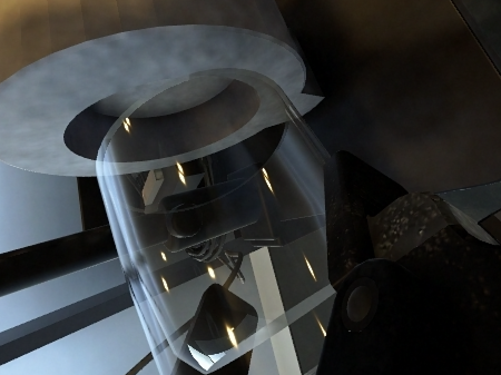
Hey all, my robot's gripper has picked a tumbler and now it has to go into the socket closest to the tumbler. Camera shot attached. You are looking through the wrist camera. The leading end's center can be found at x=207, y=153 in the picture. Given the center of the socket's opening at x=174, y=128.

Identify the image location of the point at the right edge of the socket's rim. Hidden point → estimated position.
x=259, y=107
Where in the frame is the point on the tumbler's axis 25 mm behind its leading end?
x=233, y=206
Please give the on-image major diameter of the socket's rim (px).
200
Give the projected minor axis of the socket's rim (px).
77
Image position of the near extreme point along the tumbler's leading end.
x=184, y=75
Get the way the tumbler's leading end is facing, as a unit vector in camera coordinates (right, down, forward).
[-0.45, -0.64, 0.62]
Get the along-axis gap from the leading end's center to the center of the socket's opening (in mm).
16
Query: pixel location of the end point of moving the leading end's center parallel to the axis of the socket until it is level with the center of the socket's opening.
x=196, y=117
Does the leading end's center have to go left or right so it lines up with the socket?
left
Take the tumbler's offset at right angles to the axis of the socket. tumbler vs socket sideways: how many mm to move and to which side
10 mm, left
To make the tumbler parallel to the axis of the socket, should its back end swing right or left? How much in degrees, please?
7 deg left
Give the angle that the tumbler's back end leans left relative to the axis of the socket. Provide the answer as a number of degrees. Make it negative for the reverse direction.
-7
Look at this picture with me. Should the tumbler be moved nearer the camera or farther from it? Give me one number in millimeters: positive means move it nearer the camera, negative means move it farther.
-6 mm
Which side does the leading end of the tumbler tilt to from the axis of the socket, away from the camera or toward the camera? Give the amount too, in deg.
23 deg away
